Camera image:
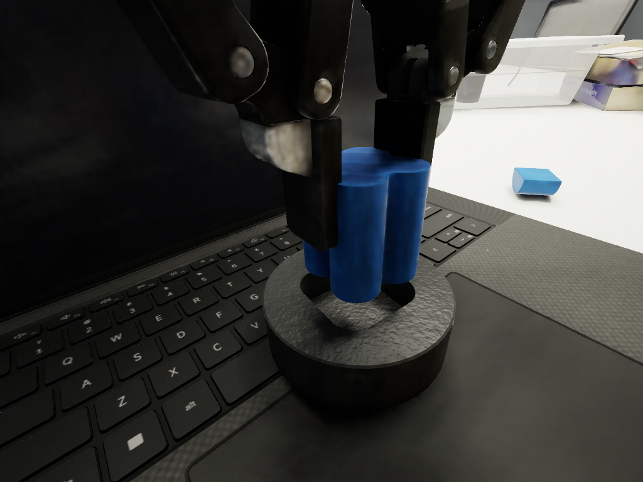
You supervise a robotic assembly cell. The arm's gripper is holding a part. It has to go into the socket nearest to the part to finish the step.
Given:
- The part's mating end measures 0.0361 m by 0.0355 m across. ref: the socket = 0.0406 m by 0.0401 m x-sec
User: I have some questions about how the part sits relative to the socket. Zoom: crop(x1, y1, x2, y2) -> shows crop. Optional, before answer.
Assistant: crop(240, 150, 520, 430)
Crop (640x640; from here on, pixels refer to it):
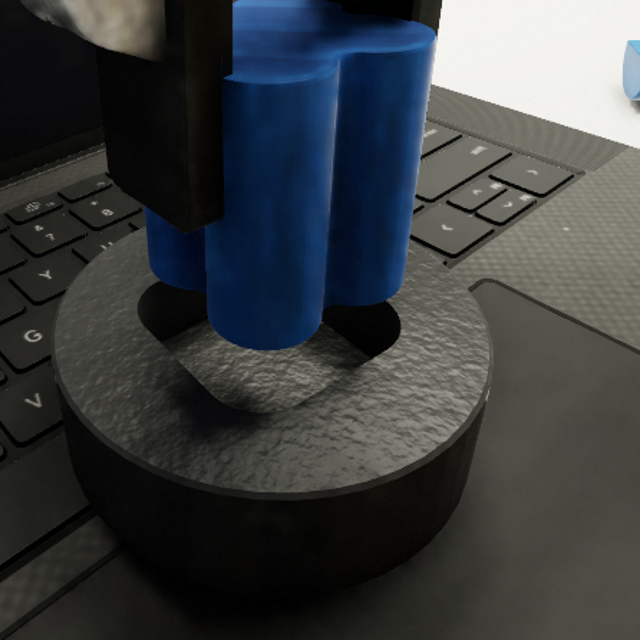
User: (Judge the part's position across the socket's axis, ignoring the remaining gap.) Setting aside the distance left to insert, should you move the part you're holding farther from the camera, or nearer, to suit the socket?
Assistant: Farther
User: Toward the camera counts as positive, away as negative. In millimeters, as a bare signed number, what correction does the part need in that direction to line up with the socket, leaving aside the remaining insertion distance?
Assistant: -4
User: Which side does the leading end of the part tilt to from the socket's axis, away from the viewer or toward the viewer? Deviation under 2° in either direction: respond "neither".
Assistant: neither
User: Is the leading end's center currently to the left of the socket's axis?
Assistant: no
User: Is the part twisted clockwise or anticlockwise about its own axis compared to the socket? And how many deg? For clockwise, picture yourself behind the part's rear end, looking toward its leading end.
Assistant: clockwise, 2°
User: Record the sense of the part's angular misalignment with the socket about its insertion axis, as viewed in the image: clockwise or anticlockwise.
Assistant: clockwise
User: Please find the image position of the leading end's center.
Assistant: [272, 267]
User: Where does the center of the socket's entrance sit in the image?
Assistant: [265, 312]
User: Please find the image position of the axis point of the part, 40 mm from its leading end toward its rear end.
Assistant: [277, 37]
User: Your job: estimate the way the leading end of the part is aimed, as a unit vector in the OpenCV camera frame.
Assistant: [0.04, 0.86, 0.50]
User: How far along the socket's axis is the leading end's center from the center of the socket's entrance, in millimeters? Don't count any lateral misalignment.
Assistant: 13 mm
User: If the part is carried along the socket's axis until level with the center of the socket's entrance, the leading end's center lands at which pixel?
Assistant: [270, 327]
